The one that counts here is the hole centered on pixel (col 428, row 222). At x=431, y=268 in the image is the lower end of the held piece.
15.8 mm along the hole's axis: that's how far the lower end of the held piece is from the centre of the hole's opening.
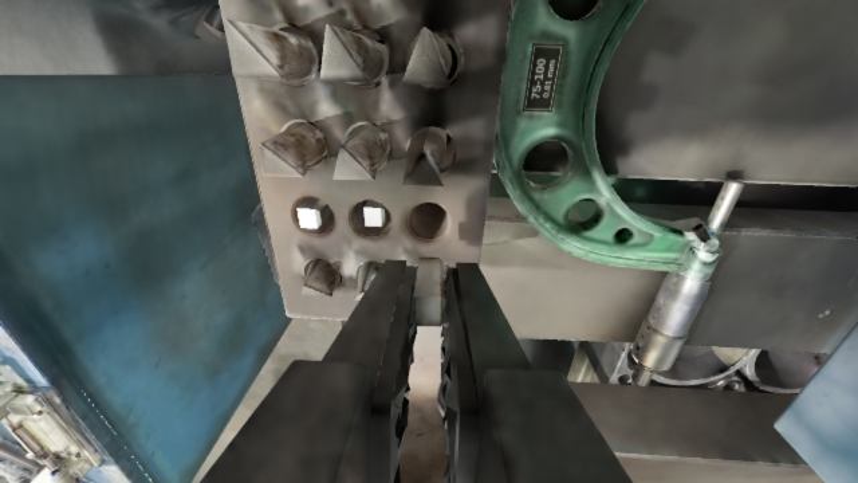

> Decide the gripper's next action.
Swing the held piece's tail end 13° away from the camera, pivoting on its leading end. Move the held piece 6 mm toward the camera. Then push it straight in.
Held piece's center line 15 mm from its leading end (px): x=430, y=292
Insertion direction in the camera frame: [0.05, -0.46, 0.89]
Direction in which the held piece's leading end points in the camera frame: [0.02, -0.26, 0.97]
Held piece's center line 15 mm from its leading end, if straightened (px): x=428, y=306
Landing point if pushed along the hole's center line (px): x=433, y=240
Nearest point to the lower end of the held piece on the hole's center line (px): x=425, y=248
